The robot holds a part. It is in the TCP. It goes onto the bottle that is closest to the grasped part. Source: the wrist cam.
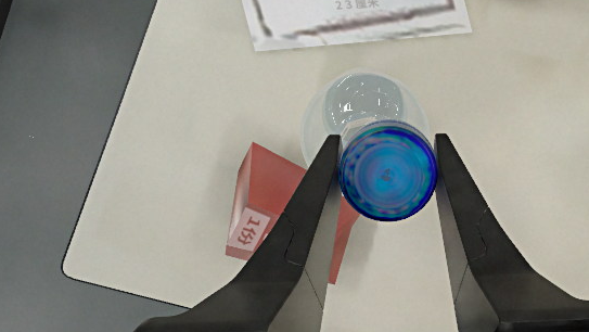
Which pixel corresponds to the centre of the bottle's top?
[367, 151]
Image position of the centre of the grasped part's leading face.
[388, 164]
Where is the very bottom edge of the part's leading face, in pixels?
[389, 208]
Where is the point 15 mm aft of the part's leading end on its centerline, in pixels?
[388, 175]
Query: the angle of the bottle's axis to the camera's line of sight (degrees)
12°
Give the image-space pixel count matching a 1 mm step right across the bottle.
2.3
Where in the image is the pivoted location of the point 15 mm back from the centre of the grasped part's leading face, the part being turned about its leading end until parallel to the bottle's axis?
[391, 175]
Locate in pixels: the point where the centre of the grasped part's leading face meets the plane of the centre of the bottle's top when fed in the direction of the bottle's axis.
[383, 144]
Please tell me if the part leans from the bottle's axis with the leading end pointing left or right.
right
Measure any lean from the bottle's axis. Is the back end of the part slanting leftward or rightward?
It slants leftward.
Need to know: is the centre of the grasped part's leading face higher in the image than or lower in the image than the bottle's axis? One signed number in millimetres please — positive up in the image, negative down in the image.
3
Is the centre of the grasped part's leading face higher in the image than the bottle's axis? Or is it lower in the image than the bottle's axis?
higher
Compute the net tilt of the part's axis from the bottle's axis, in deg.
4°
